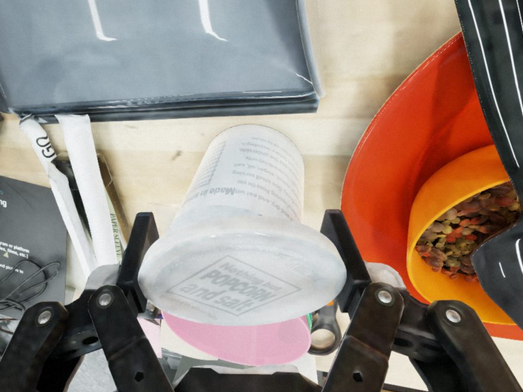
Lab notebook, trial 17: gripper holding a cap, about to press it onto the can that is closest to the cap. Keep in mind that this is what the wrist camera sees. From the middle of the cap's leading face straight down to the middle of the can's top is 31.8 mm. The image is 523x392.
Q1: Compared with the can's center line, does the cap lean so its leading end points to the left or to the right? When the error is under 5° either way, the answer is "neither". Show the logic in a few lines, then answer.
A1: Leading end at [239, 272]
10 mm back along its center line: [241, 297]
If it were straight, that would be at [235, 294]
The difference has a component of 6.6 px to the right
At about 2.69 px/mm, that's 6.6 / 2.69 = 2.5 mm
Its rear end leans asin(2.5 / 10) = 14° that way, so its leading end points to the left
=> left
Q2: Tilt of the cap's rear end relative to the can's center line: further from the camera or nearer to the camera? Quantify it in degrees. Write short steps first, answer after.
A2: Leading end at [239, 272]
10 mm back along its center line: [241, 297]
If it were straight, that would be at [235, 294]
The difference has a component of 2.2 px further from the camera
At about 1.53 px/mm, that's 2.2 / 1.53 = 1.4 mm
Its rear end leans asin(1.4 / 10) = 8° that way, so its leading end points nearer to the camera
=> 8° further
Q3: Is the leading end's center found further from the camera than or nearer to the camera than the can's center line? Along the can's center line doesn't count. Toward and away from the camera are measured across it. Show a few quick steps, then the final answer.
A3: Leading end at [239, 272], can at [231, 258]
Gap along the axis ≈ 31.8 mm
Pushed straight on, it lands at [252, 218]
Its miss has a component of 43.3 px nearer to the camera
Scale that way ≈ 1.34 px/mm
Offset = 43.3 / 1.34 = 32.3 mm
=> nearer
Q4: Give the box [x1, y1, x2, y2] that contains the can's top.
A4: [166, 205, 301, 300]
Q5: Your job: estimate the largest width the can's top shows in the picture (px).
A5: 138
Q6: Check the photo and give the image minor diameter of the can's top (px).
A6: 89
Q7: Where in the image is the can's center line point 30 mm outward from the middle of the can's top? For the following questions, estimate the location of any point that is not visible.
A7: [218, 307]
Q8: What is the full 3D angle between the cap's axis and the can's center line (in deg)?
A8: 17
